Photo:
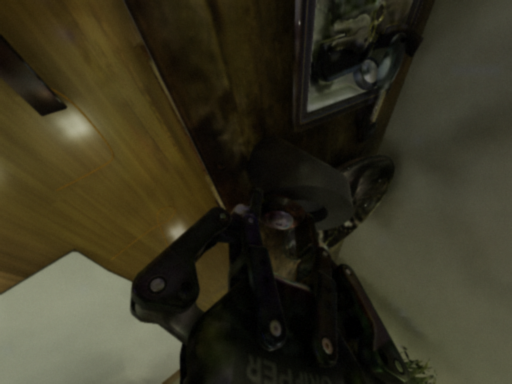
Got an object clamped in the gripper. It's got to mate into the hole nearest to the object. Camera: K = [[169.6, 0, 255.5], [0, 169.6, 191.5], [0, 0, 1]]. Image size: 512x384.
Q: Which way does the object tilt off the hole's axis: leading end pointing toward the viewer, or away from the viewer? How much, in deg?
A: away, 2°
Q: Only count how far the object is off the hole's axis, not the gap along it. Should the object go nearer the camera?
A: No
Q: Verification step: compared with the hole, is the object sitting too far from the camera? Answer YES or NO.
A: NO
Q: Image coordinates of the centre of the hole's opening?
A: (301, 213)
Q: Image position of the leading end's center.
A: (280, 201)
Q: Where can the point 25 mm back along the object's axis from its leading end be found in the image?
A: (275, 224)
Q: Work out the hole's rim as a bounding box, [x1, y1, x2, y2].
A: [276, 200, 327, 223]
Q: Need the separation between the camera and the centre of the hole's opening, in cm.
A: 18.8 cm
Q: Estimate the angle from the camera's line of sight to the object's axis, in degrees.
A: 57°
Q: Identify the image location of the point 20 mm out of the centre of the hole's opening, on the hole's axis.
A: (300, 230)
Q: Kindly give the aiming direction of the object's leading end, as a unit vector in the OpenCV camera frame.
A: [0.23, -0.80, 0.56]
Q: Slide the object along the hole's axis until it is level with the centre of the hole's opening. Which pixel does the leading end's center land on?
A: (280, 199)
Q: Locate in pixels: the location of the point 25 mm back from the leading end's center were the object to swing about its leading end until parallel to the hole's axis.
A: (277, 225)
